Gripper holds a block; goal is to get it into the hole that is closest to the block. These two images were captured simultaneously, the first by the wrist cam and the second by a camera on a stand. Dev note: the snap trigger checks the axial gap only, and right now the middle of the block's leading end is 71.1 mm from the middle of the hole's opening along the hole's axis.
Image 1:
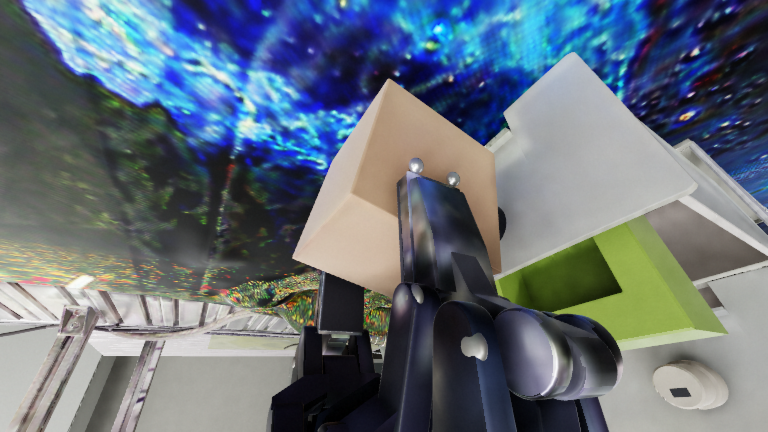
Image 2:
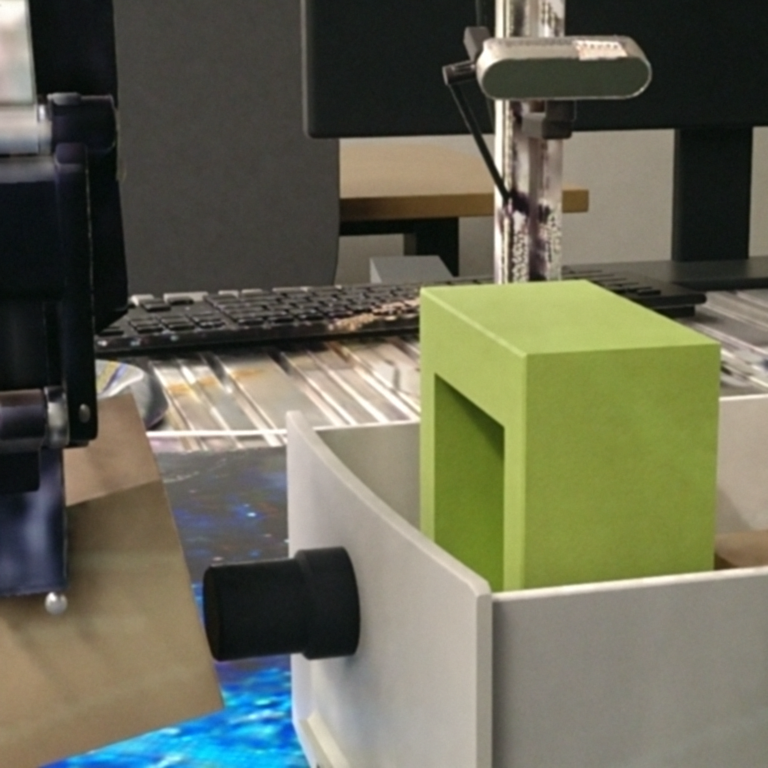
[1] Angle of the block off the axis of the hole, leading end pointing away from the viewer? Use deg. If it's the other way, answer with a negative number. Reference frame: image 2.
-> -5

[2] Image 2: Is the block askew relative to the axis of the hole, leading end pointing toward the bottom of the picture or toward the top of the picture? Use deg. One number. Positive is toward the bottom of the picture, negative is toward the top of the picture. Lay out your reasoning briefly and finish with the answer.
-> Leading end at (177, 544)
20 mm back along its center line: (95, 569)
If it were straight, that would be at (92, 551)
The difference has a component of 18.0 px toward the bottom of the picture
At about 4.29 px/mm, that's 18.0 / 4.29 = 4.2 mm
Its tail end leans asin(4.2 / 20) = 12° that way, so its leading end points toward the top of the picture
Answer: -12

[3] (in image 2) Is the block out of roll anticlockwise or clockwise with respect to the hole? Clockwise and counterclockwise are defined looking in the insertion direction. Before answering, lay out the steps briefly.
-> Across its leading end, its midline runs from (146, 431) to (207, 652)
Matched to the hole, that would run from (144, 427) to (209, 657)
So it's rolled about 6° clockwise
Answer: Clockwise

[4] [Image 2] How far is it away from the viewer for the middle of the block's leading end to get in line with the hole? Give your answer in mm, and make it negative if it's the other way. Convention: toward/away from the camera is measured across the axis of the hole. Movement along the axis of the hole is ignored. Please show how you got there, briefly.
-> Image 2: leading end at (177, 544), hole at (466, 520)
Image 1: leading end at (447, 231), hole at (537, 257)
Let g be the gap along the axis, d the offset away from image 2's camera, and s the offset downward in image 2
s ≈ 0.3 mm
In image 2 it looks 68.4 mm out along the axis: 0.96 g + 0.27 d = 68.4
In image 1 it looks 0.1 mm across the axis (down is positive): -0.84 d - 0.54 s = 0.1
Solving: g = 71.3 mm, d = -0.3 mm
Answer: 0.3
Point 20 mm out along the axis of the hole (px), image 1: (516, 250)
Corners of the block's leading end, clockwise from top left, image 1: (417, 208), (495, 153), (503, 273), (404, 303)
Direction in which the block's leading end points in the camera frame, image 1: [0.84, 0.43, 0.34]
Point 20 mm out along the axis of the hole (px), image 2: (387, 526)
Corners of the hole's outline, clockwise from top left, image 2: (434, 371), (504, 427), (502, 685), (434, 600)
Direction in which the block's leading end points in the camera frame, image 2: [0.95, -0.27, 0.15]
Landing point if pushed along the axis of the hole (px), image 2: (467, 522)
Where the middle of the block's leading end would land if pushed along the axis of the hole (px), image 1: (536, 256)
